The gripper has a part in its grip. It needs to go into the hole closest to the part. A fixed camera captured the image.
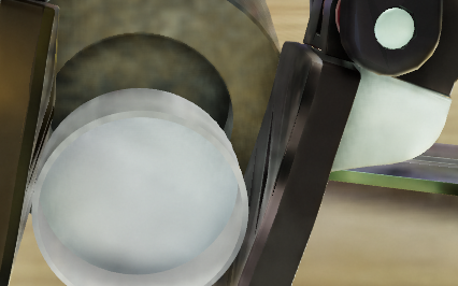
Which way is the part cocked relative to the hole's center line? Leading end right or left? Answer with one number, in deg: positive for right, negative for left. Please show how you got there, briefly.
Leading end at [138, 181]
10 mm back along its center line: [140, 210]
If it were straight, that would be at [138, 218]
The difference has a component of 1.5 px right
At about 7.74 px/mm, that's 1.5 / 7.74 = 0.2 mm
Its tail end leans asin(0.2 / 10) = 1° that way, so its leading end points left
So: -1

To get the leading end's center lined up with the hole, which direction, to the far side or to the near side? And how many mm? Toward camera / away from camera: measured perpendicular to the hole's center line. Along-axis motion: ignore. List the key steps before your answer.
Leading end at [138, 181], hole at [138, 121]
Gap along the axis ≈ 18.6 mm
Pushed straight in, it lands at [137, 123]
Its miss has a component of 1.5 px to the far side
Scale that way ≈ 5.97 px/mm
Offset = 1.5 / 5.97 = 0.3 mm
So: Near side, 0.3 mm

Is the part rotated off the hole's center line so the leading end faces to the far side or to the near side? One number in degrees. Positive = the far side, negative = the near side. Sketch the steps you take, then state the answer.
If it were straight, the part would be seen about 29° from end-on
It's seen about 21° from end-on
Its tail end leans 29 - 21 = 8° to the near side, so its leading end points to the far side
So: 8

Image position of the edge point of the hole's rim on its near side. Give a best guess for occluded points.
[136, 32]

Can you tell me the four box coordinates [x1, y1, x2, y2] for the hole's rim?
[43, 32, 233, 204]

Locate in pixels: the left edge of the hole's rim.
[43, 123]

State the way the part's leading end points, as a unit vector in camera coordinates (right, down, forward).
[-0.04, -0.33, 0.94]

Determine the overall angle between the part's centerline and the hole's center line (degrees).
7°
